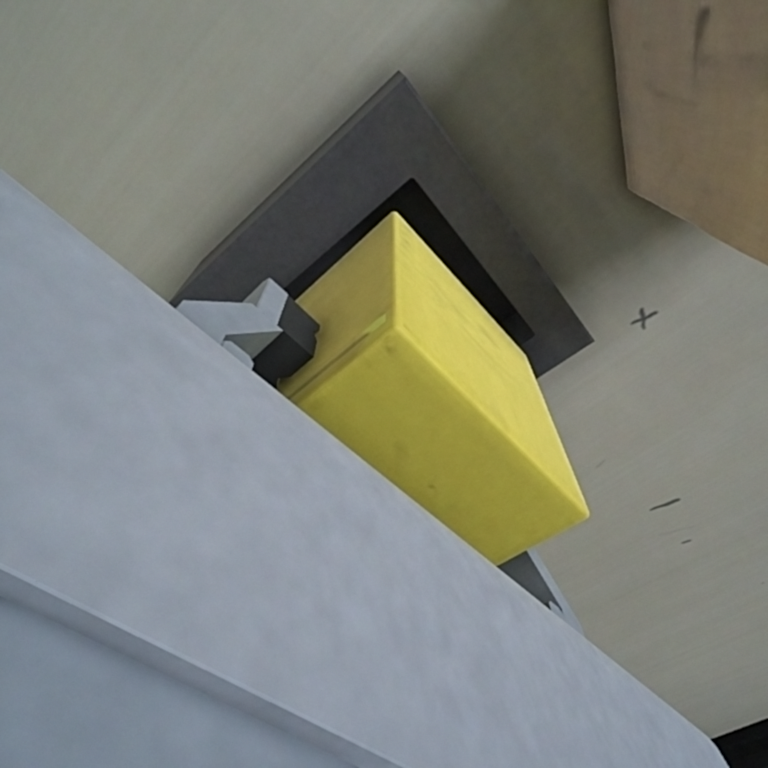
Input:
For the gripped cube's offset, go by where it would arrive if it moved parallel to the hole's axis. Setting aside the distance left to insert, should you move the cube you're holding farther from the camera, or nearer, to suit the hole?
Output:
Nearer
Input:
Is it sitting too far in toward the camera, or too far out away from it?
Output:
Too far out away from it
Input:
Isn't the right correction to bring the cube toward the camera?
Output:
Yes
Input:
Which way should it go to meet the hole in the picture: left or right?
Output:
Right
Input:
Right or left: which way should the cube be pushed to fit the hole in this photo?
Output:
It should be pushed to the right.
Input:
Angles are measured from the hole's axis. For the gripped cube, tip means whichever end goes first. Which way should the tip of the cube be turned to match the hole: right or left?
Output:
Left
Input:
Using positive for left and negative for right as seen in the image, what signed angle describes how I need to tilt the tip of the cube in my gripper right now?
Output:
1.9°
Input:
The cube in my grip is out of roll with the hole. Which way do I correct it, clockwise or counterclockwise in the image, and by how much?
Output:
Clockwise, by 2.5°.
